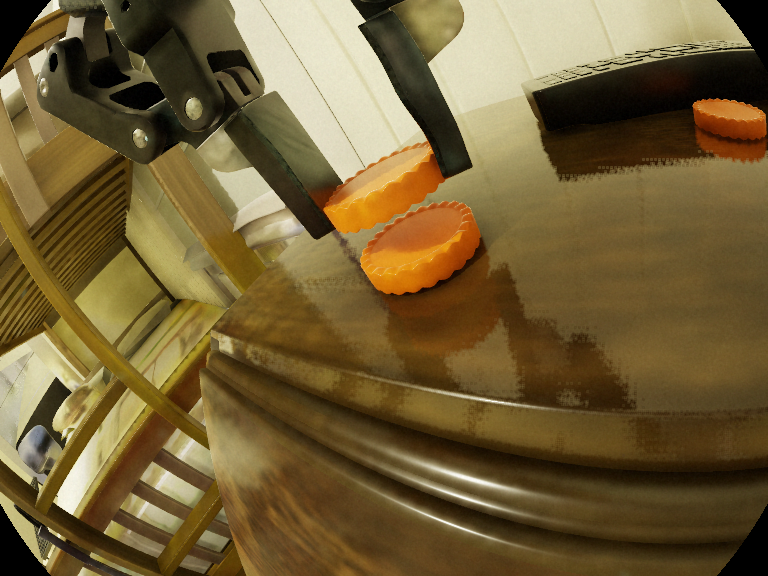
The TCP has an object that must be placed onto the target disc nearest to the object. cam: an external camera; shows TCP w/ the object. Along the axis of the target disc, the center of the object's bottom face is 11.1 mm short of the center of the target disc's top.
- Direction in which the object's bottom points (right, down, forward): [0.49, 0.71, 0.51]
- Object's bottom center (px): x=391, y=195
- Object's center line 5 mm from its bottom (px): x=381, y=178
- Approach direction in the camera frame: [0.47, 0.72, 0.50]
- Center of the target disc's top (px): x=413, y=232
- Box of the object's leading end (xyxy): [336, 163, 450, 234]
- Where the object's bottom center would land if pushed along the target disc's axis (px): x=411, y=230
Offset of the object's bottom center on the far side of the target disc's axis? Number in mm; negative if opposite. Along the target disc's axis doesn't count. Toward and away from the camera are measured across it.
1.7
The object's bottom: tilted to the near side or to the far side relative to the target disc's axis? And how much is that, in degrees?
Far side, 1°
